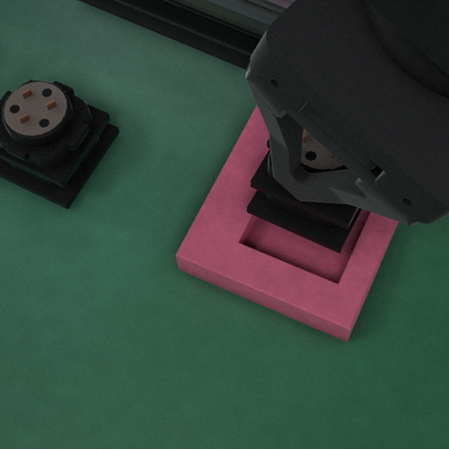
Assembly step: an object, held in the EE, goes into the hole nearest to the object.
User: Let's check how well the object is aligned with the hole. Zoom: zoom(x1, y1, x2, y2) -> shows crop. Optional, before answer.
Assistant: zoom(169, 60, 449, 340)
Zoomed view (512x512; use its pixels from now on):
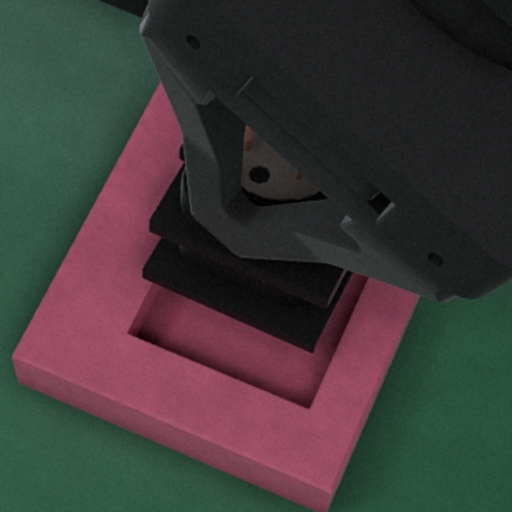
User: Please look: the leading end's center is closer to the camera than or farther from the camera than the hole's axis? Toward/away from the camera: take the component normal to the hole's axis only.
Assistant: farther
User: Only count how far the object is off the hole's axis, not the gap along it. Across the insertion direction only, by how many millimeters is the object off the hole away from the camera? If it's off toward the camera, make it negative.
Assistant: +9.9 mm
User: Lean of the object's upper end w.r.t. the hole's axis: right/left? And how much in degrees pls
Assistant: 1° right
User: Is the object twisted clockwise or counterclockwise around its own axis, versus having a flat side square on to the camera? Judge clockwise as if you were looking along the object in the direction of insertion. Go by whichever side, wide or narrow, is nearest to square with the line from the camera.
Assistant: clockwise
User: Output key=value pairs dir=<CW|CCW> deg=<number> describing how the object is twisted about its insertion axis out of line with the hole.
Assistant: dir=CW deg=2
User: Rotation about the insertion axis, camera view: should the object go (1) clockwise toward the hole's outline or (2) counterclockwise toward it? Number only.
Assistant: 2
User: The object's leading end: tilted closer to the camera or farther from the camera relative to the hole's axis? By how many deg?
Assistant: 4° closer
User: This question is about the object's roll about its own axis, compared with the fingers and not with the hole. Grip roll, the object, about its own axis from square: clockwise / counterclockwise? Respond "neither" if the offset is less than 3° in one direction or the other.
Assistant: counterclockwise
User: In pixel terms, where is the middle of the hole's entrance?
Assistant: (258,283)
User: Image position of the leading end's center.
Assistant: (268,238)
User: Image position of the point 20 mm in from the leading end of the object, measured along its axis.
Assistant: (275,188)
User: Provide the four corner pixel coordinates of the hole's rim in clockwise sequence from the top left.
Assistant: (211,167), (387,234), (309,409), (126,333)
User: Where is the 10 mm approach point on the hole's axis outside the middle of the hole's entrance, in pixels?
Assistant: (260,263)
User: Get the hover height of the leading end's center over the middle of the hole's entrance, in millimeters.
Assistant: 2.7
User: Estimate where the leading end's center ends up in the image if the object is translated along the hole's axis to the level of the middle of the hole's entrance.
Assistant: (267,244)
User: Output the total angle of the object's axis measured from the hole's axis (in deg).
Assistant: 4
